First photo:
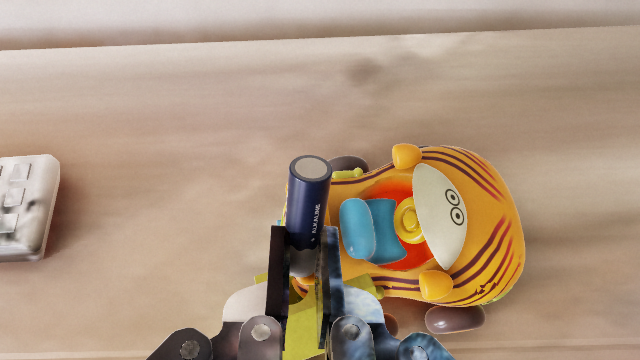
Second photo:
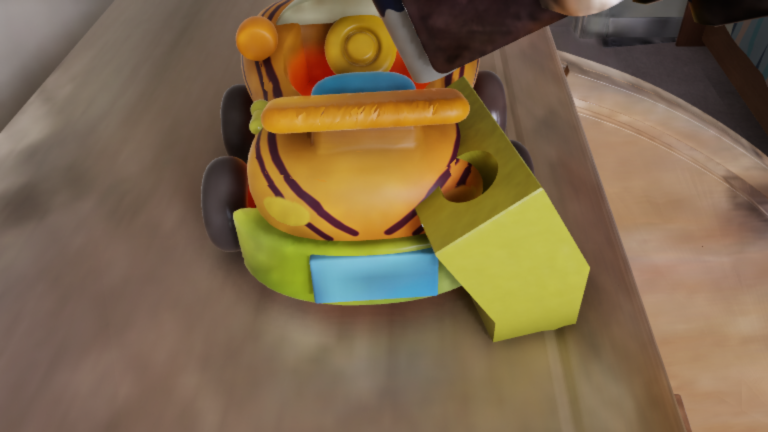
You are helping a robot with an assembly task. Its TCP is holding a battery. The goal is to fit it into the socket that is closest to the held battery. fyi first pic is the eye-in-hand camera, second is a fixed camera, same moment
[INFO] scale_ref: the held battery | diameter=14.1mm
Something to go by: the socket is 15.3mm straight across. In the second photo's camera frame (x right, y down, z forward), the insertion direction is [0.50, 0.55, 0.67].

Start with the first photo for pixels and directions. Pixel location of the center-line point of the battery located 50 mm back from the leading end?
(311, 168)
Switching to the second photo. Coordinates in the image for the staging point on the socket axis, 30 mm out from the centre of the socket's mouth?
(407, 90)
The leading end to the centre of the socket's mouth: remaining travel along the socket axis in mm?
23.6 mm
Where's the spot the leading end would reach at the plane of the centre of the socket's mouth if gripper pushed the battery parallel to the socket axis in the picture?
(487, 138)
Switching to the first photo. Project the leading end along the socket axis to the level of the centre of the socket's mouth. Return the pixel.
(311, 299)
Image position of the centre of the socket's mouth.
(291, 290)
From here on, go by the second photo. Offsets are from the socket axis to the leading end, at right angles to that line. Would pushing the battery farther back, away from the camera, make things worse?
Yes
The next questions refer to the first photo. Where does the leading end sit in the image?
(299, 265)
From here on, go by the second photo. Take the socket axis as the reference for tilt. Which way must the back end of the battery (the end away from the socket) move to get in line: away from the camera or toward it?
Toward it
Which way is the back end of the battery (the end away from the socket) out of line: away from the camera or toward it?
Away from the camera
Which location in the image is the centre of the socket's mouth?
(467, 176)
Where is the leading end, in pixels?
(444, 71)
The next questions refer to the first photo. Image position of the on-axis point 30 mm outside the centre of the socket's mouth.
(274, 245)
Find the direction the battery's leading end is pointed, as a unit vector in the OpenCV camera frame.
[-0.11, 0.75, 0.65]
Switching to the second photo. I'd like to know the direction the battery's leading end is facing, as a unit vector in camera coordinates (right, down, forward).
[0.46, 0.76, 0.45]
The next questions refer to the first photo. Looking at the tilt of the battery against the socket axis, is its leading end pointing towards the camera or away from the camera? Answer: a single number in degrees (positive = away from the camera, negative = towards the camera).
8
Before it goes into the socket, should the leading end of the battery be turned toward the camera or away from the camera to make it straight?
toward
